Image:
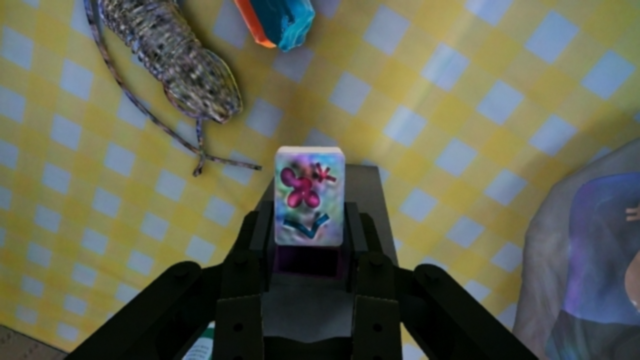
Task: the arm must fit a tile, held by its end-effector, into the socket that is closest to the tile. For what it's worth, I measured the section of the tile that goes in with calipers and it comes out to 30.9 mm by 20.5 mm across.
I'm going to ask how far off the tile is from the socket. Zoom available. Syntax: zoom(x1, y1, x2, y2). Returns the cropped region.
zoom(210, 110, 410, 310)
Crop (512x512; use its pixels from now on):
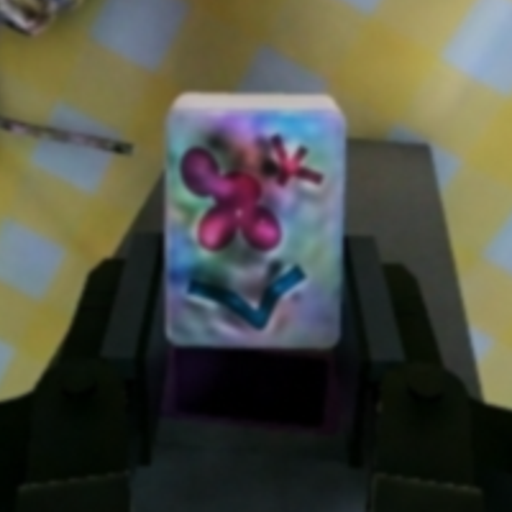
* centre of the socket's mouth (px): [246, 383]
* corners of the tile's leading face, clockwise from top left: [175, 304], [328, 307], [338, 352], [165, 349]
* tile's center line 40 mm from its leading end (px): [259, 115]
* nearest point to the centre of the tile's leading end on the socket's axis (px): [249, 326]
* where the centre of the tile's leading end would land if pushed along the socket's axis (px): [249, 384]
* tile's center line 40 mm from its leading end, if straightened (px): [263, 125]
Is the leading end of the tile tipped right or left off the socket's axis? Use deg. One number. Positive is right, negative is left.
+1.2
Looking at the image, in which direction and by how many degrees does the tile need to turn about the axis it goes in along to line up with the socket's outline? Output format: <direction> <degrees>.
clockwise 7.1
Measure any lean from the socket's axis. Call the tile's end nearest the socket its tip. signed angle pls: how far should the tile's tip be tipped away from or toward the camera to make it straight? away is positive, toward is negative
+9.7°
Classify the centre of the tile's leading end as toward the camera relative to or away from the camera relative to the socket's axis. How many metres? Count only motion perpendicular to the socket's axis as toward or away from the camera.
0.000 m
